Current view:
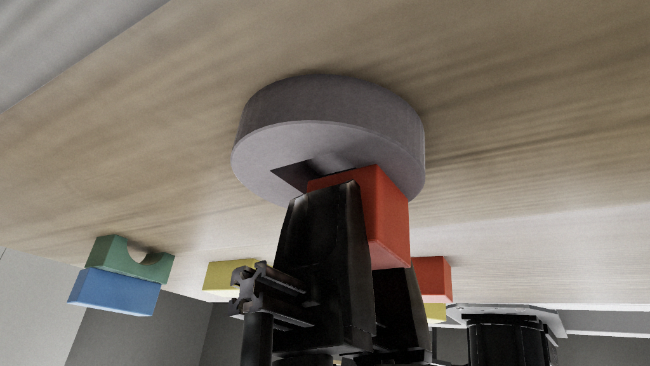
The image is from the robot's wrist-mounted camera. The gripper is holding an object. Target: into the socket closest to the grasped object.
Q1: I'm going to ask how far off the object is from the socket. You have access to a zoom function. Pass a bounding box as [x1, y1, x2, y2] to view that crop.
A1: [220, 56, 530, 366]
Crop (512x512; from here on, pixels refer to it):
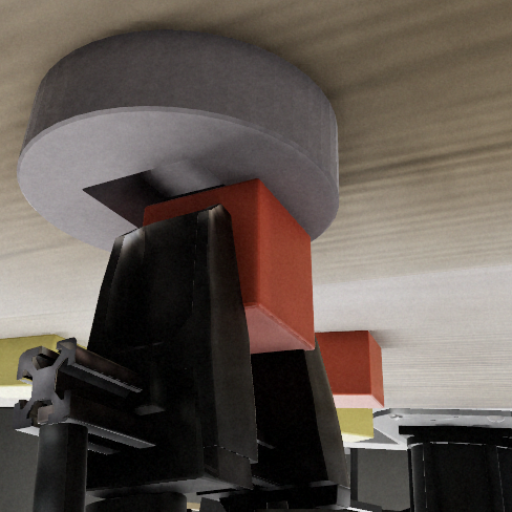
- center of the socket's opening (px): (175, 206)
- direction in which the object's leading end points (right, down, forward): [0.07, -0.87, 0.49]
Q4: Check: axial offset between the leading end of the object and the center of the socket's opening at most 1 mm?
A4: yes
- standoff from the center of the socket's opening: 1 mm
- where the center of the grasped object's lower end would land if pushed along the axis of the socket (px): (229, 218)
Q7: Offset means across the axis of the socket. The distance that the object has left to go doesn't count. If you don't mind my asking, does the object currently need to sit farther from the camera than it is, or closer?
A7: closer
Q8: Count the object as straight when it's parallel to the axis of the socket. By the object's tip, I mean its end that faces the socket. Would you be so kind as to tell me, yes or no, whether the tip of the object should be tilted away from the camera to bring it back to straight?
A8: No
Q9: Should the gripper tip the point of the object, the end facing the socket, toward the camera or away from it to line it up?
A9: Toward the camera
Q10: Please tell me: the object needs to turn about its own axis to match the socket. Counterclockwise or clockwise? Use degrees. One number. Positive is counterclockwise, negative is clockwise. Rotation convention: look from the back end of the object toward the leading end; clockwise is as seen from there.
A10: 2
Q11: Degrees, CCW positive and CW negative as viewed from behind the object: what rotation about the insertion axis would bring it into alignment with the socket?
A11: 2°
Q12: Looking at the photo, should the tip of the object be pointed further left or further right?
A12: It should be pointed further right.
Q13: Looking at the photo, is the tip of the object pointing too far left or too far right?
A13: It's pointing too far left.
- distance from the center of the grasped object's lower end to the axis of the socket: 13 mm
